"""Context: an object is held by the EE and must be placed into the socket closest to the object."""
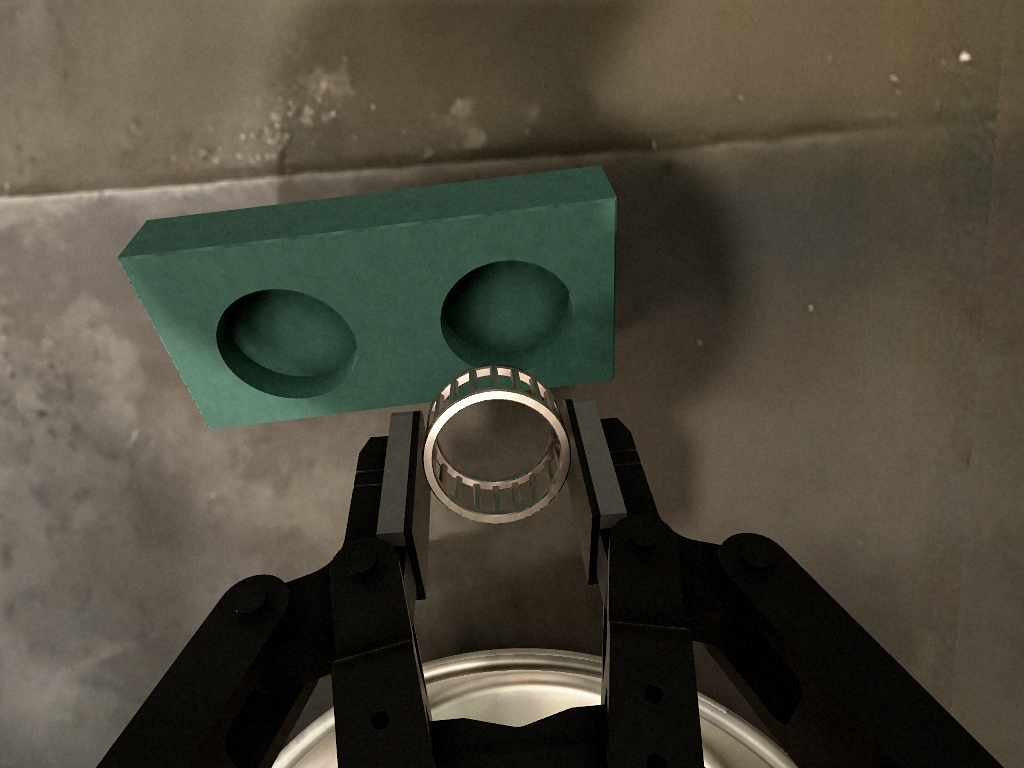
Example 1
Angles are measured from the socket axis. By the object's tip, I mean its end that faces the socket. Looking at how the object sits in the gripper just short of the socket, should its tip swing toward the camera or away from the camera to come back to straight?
Its tip should swing 19.5° toward the camera.
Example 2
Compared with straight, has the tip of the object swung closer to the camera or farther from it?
farther
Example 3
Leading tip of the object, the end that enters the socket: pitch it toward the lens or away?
Toward the lens
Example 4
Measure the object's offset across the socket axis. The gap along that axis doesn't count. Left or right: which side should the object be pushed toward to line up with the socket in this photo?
right
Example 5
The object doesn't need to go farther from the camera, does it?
No, it doesn't.
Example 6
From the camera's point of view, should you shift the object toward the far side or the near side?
The near side
